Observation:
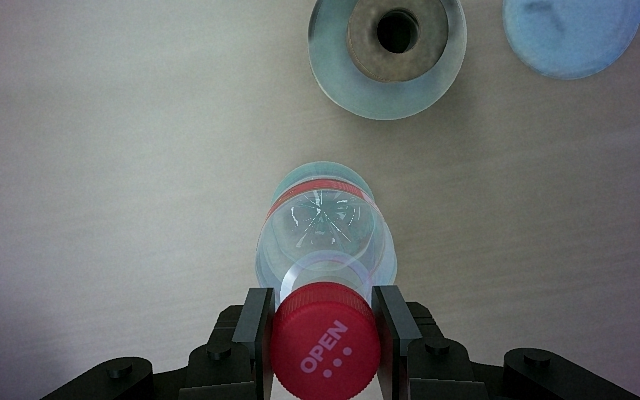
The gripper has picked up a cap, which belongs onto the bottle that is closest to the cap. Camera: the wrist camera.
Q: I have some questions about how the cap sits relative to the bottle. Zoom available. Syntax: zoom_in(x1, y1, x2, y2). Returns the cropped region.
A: zoom_in(220, 170, 450, 400)
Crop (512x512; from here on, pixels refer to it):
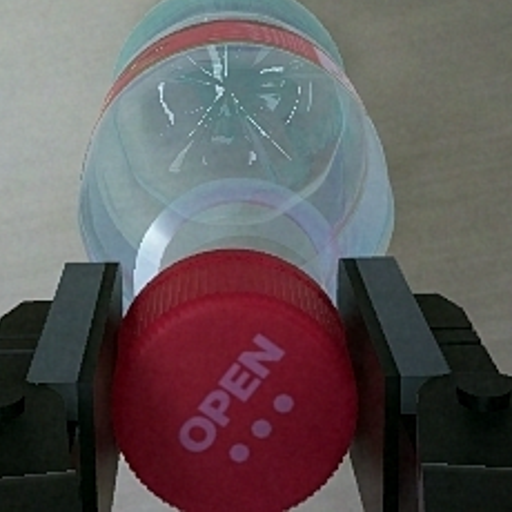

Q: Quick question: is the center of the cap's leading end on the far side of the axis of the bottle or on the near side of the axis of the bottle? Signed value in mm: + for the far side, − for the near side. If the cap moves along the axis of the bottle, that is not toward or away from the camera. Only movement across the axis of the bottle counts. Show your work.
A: Leading end at (231, 358), bottle at (239, 282)
Gap along the axis ≈ 32.4 mm
Pushed straight on, it lands at (228, 267)
Its miss has a component of 15.2 px to the near side
Scale that way ≈ 6.3 px/mm
Offset = 15.2 / 6.3 = 2.4 mm
Answer: -2.4

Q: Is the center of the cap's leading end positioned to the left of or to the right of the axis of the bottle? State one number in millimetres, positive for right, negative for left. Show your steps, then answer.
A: Leading end at (231, 358), bottle at (239, 282)
Gap along the axis ≈ 32.4 mm
Pushed straight on, it lands at (228, 267)
Its miss has a component of 10.4 px left
Scale that way ≈ 6.64 px/mm
Offset = 10.4 / 6.64 = 1.6 mm
Answer: -1.6

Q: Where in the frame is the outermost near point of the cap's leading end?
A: (226, 247)

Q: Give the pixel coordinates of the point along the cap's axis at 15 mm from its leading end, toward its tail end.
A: (235, 414)
